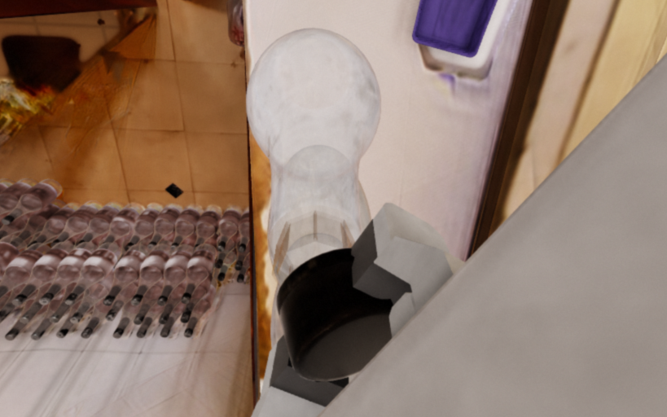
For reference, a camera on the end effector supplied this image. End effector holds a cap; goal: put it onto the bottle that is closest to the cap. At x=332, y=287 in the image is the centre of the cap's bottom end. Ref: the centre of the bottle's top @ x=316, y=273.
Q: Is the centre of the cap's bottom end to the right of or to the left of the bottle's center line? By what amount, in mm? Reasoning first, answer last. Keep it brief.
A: Leading end at x=332, y=287, bottle at x=316, y=273
Gap along the axis ≈ 6.5 mm
Pushed straight on, it lands at x=331, y=271
Its miss has a component of 14.8 px to the right
Scale that way ≈ 3.56 px/mm
Offset = 14.8 / 3.56 = 4.2 mm
Answer: 4.2 mm right

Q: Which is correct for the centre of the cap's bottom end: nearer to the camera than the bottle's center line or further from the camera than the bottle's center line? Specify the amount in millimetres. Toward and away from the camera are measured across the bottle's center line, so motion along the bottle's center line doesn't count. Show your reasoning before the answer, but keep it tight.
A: Leading end at x=332, y=287, bottle at x=316, y=273
Gap along the axis ≈ 6.5 mm
Pushed straight on, it lands at x=331, y=271
Its miss has a component of 1.3 px nearer to the camera
Scale that way ≈ 2.77 px/mm
Offset = 1.3 / 2.77 = 0.5 mm
Answer: 0.5 mm nearer

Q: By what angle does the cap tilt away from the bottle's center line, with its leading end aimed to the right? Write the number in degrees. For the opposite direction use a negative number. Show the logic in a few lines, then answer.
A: Leading end at x=332, y=287
10 mm back along its center line: x=345, y=319
If it were straight, that would be at x=333, y=316
The difference has a component of 11.3 px to the right
At about 4.1 px/mm, that's 11.3 / 4.1 = 2.8 mm
Its tail end leans asin(2.8 / 10) = 16° that way, so its leading end points to the left
Answer: -16

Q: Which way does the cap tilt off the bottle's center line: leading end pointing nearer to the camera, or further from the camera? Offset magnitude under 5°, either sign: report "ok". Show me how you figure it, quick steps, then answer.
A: Leading end at x=332, y=287
10 mm back along its center line: x=345, y=319
If it were straight, that would be at x=333, y=316
The difference has a component of 5.7 px further from the camera
At about 2.96 px/mm, that's 5.7 / 2.96 = 1.9 mm
Its tail end leans asin(1.9 / 10) = 11° that way, so its leading end points nearer to the camera
Answer: nearer
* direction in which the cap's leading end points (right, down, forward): [-0.35, -0.59, 0.73]
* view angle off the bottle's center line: 41°
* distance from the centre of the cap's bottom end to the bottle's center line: 4.2 mm
